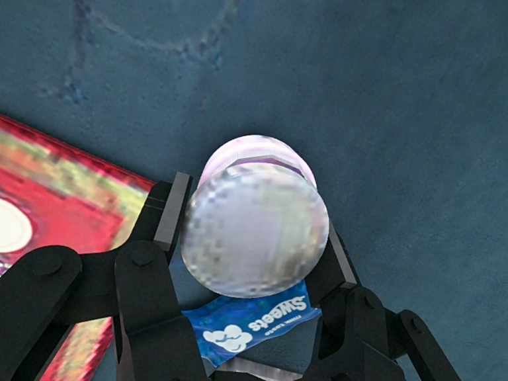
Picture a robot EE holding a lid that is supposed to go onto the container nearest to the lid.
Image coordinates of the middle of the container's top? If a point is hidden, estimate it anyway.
(261, 211)
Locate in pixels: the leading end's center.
(254, 229)
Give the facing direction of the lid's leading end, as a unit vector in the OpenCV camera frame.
[-0.15, -0.40, 0.90]
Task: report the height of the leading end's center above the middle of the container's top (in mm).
9 mm
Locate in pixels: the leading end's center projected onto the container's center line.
(263, 222)
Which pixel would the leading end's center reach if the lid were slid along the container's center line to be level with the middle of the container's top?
(252, 218)
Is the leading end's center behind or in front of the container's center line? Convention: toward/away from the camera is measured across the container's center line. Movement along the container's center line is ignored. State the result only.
behind
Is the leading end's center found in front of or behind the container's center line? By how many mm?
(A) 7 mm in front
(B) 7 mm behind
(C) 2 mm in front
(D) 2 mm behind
D
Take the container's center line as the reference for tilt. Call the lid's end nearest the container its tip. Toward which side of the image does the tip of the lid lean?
Left
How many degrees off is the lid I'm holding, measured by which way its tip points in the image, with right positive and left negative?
-4°
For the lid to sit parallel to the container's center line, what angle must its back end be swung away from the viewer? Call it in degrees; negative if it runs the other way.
0
